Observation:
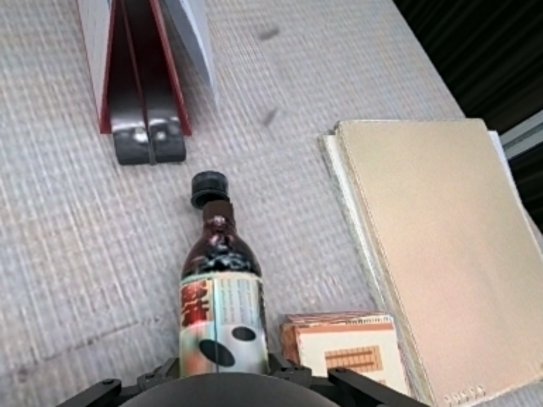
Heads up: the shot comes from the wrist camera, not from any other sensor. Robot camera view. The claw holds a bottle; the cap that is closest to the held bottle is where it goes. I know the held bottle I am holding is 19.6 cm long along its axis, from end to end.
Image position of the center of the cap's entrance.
[210, 201]
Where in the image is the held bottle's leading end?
[218, 208]
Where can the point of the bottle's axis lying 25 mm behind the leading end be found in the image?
[219, 238]
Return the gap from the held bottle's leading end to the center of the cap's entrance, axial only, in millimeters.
5.7
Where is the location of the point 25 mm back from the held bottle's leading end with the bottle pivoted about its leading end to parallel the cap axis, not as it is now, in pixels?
[219, 238]
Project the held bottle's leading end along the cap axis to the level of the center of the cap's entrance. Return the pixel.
[218, 201]
